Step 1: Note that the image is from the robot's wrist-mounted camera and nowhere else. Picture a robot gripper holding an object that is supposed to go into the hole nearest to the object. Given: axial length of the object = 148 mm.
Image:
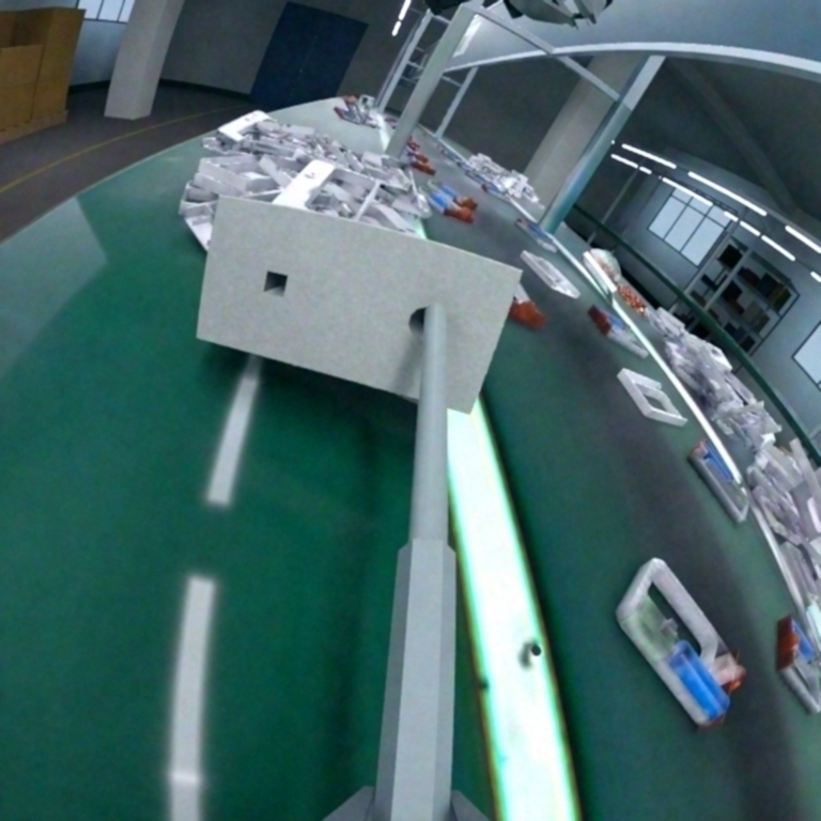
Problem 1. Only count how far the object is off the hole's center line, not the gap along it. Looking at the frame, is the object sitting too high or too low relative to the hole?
Too high
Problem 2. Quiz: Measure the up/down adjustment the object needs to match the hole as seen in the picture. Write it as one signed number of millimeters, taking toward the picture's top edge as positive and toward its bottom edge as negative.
-5.6 mm
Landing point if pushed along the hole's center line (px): [435, 308]
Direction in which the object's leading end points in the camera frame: [0.06, -0.65, 0.75]
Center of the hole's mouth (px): [425, 323]
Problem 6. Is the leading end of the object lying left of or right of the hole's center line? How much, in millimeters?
3.4 mm right
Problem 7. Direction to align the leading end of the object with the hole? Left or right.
Left
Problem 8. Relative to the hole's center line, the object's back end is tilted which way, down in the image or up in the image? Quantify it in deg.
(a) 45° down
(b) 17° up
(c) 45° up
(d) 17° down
d
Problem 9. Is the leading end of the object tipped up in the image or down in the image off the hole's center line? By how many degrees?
17° up
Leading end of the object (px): [435, 311]
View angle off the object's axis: 27°
